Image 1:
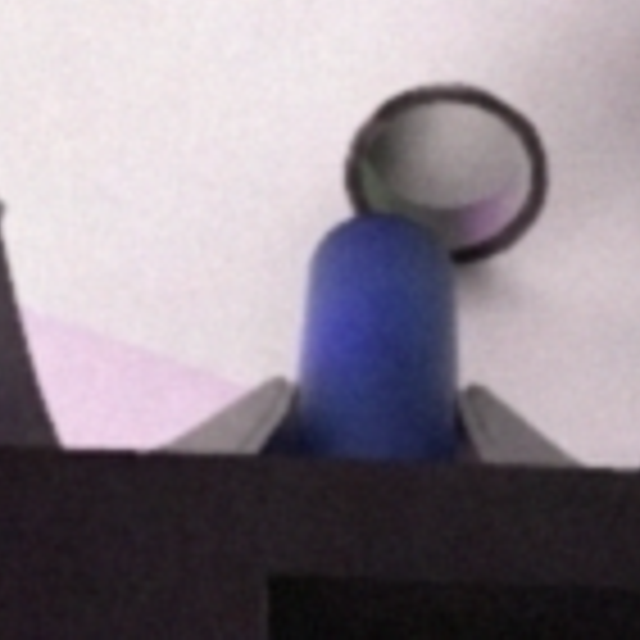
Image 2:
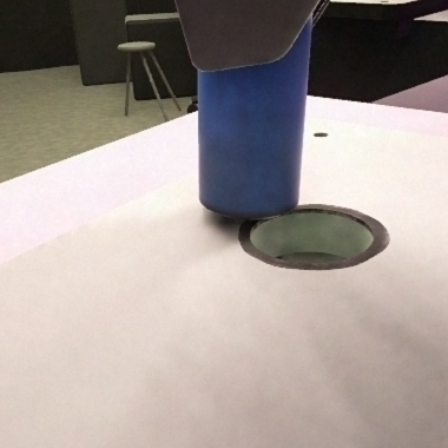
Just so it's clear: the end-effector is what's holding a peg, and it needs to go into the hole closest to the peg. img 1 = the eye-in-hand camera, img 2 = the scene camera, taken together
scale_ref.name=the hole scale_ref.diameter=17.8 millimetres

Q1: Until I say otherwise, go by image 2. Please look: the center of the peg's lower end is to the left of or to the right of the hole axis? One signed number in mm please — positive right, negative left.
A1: -9.5
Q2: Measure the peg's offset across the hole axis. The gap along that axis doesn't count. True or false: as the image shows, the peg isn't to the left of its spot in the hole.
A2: False
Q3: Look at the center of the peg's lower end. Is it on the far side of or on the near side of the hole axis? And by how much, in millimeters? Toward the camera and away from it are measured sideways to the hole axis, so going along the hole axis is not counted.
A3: 8.8 mm to the far side
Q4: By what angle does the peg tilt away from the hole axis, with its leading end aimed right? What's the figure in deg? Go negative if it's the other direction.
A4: -4
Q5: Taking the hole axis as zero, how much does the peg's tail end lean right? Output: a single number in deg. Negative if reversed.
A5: 4
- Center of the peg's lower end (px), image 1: (381, 278)
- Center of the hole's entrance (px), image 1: (446, 178)
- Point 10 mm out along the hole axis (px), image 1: (449, 238)
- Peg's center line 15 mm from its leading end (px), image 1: (378, 371)
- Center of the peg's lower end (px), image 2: (248, 200)
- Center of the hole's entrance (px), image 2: (311, 233)
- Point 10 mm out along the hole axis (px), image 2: (312, 169)
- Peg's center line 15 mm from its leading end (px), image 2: (251, 107)
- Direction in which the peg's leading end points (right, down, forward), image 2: [-0.03, 0.89, 0.45]
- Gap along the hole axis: 1.7 mm
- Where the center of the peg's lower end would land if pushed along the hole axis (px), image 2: (249, 210)
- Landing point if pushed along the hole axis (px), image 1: (381, 267)
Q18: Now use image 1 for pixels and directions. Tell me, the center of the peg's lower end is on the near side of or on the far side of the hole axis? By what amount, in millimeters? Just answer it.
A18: 10.7 mm to the far side
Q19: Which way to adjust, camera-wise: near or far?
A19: Near.
